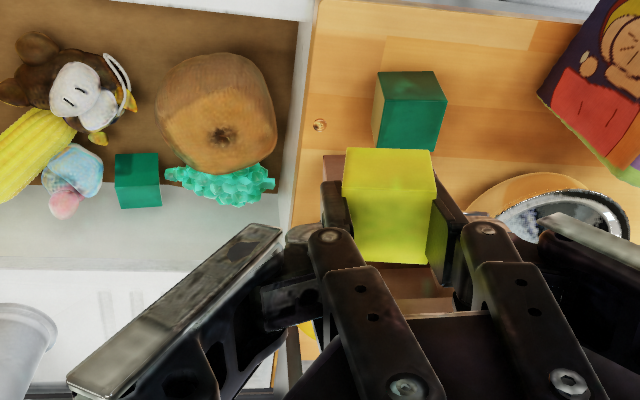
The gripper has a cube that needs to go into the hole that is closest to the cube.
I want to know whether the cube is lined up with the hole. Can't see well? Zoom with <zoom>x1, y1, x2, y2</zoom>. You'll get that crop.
<zoom>290, 80, 540, 330</zoom>
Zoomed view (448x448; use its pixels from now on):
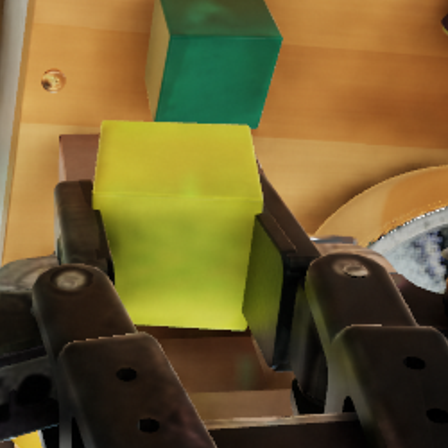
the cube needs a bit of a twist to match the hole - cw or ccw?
ccw
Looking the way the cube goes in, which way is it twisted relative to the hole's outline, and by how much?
Clockwise, 9.3°
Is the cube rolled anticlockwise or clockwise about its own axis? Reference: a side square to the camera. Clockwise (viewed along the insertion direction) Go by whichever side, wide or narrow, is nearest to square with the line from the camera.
Anticlockwise
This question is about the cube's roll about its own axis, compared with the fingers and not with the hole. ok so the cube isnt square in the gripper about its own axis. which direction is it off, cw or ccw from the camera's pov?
cw
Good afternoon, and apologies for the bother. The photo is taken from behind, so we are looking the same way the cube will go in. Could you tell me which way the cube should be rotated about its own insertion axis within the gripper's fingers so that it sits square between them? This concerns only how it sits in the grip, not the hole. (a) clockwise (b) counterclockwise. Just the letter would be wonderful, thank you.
b
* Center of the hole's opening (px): x=200, y=333
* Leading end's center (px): x=167, y=282
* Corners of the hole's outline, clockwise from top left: x=111, y=286, x=260, y=281, x=303, y=388, x=130, y=395
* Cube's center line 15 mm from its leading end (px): x=171, y=221
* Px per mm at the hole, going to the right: 4.8
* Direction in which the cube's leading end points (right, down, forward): [0.02, 0.84, 0.54]
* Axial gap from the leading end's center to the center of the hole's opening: 13 mm
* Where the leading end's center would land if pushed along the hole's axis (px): x=163, y=330
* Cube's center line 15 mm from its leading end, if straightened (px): x=173, y=222
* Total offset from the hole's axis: 8 mm
